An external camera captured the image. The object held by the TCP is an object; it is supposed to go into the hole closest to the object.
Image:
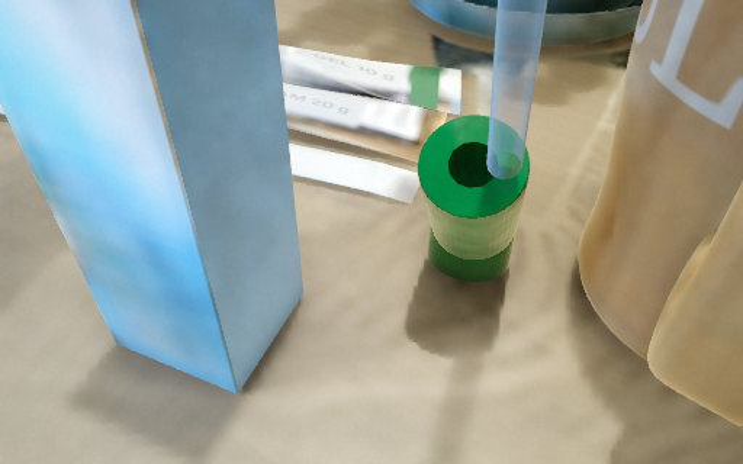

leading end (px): (504, 165)
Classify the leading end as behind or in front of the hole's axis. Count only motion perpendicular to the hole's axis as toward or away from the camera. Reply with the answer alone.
in front
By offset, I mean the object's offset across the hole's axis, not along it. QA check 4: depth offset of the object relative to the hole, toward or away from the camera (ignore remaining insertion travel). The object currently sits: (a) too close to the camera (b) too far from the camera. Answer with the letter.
a
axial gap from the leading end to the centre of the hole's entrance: 3.9 mm
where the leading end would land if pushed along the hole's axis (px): (503, 171)
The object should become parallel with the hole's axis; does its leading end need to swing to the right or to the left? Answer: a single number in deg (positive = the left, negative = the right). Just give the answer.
-1
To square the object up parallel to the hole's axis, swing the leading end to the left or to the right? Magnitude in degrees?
right, 1°
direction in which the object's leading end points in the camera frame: [0.12, 0.49, 0.86]
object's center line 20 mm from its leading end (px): (510, 106)
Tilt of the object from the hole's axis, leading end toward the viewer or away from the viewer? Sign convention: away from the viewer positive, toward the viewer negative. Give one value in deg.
-14
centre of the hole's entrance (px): (472, 164)
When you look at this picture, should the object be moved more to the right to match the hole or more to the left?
left
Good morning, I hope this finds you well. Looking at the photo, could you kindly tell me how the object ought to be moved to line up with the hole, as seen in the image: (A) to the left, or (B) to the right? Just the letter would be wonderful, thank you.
A
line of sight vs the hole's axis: 22°
